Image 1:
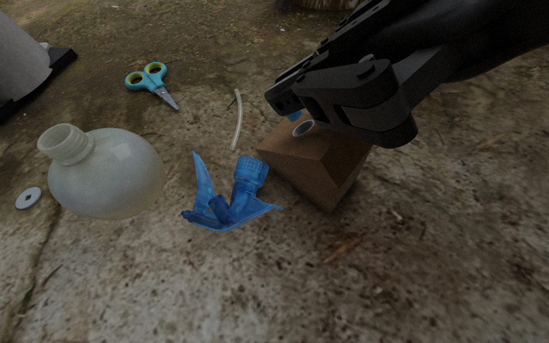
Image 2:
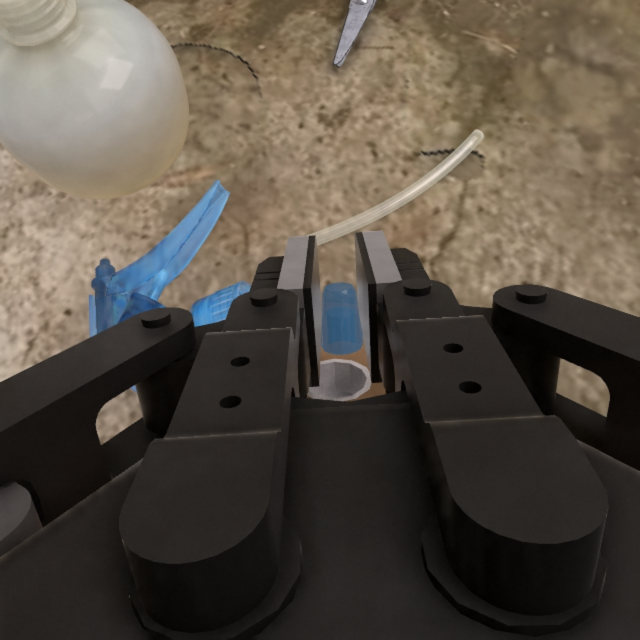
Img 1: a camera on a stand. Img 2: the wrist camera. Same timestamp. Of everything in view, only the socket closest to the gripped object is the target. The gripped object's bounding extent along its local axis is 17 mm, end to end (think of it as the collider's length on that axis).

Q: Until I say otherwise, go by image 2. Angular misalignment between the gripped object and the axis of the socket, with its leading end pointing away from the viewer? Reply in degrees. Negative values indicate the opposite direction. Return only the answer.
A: -8
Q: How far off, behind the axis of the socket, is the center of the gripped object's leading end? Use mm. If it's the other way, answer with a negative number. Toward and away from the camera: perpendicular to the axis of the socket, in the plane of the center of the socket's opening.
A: 1.9
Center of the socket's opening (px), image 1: (303,128)
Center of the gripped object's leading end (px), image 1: (296,117)
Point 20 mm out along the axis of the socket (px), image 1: (289,107)
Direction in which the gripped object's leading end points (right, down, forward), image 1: [0.66, 0.65, 0.38]
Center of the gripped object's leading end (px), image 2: (342,346)
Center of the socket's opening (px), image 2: (335,379)
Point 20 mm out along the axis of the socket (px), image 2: (331,315)
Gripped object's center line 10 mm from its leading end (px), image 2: (340,311)
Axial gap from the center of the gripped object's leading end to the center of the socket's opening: 9.3 mm
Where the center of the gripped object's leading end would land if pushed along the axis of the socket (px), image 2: (343,375)
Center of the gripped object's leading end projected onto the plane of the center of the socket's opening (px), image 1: (302,126)
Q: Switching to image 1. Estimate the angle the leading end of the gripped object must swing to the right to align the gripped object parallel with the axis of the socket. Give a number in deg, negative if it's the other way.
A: -6
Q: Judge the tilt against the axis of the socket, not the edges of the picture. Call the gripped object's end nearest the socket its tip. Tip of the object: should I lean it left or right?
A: Left.
